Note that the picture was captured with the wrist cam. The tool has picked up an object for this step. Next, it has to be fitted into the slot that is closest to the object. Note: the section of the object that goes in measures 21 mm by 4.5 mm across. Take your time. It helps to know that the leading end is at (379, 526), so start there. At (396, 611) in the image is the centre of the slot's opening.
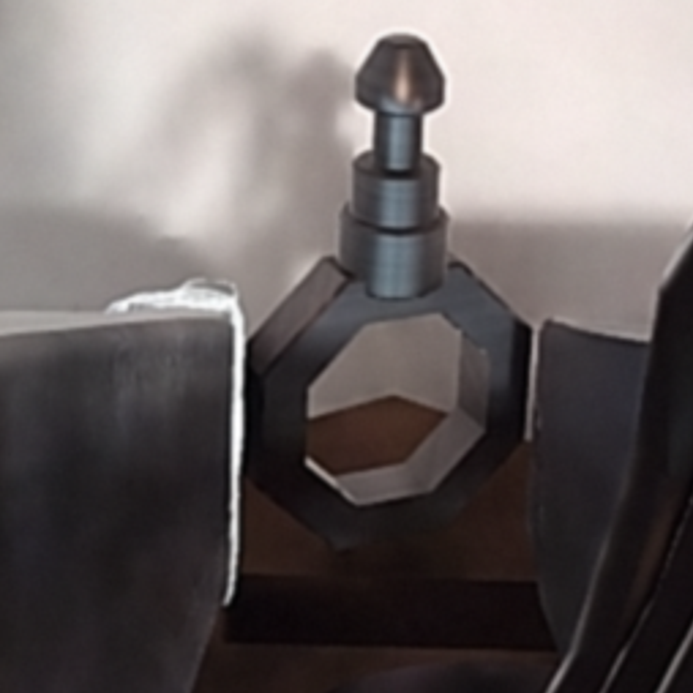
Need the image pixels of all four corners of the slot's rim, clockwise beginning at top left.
(225, 573), (565, 582), (574, 652), (219, 643)
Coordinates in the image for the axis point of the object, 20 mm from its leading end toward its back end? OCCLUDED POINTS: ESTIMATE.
(391, 272)
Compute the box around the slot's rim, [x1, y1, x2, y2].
[219, 573, 574, 652]
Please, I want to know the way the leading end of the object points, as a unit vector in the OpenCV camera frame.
[-0.05, 0.89, 0.45]
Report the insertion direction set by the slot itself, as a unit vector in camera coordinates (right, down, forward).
[-0.04, 0.84, 0.54]
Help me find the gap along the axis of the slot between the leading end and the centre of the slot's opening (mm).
2.1
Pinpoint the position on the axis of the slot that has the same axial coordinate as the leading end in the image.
(398, 588)
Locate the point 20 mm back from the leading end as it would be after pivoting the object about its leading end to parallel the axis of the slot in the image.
(390, 286)
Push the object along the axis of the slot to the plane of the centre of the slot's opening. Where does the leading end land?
(378, 549)
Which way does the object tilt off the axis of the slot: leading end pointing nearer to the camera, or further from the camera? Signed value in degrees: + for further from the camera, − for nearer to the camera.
-6
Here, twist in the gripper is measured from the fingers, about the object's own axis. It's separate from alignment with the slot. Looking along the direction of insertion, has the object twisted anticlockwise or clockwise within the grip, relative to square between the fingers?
anticlockwise
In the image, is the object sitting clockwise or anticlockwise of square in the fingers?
anticlockwise
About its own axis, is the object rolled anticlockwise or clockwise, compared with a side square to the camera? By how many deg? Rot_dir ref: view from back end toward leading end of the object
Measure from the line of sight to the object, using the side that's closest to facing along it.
27° anticlockwise
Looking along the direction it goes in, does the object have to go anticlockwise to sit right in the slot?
No
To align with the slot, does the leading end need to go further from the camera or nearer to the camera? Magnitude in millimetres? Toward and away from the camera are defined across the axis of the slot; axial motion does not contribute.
7.2 mm nearer
